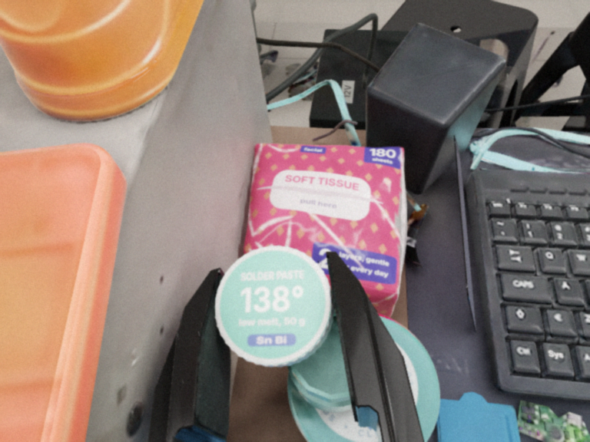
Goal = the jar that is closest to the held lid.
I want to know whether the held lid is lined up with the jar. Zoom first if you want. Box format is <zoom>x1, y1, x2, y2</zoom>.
<zoom>150, 82, 510, 442</zoom>
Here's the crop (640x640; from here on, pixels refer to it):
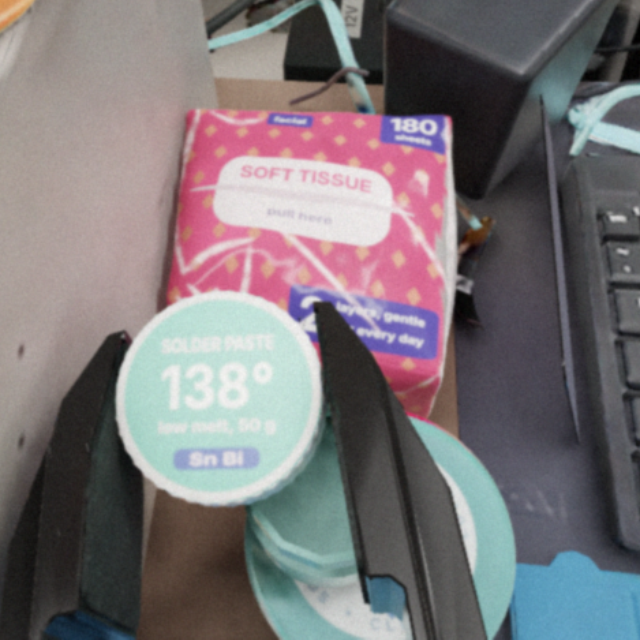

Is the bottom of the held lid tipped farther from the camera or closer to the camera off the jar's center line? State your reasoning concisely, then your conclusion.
Bottom at (228, 401)
10 mm back along its center line: (219, 393)
If it were straight, that would be at (223, 382)
The difference has a component of 9.6 px closer to the camera
At about 5.28 px/mm, that's 9.6 / 5.28 = 1.8 mm
Its top leans asin(1.8 / 10) = 10° that way, so its bottom points farther from the camera
So: farther

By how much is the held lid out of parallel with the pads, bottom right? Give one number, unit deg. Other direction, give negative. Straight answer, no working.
0

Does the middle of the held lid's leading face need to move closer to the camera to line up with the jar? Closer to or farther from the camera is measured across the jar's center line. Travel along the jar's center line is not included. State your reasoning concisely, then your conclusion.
Bottom at (228, 401), jar at (327, 475)
Gap along the axis ≈ 11.9 mm
Pushed straight on, it lands at (234, 421)
Its miss has a component of 66.5 px farther from the camera
Scale that way ≈ 4.96 px/mm
Offset = 66.5 / 4.96 = 13.4 mm
So: yes
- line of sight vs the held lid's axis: 13°
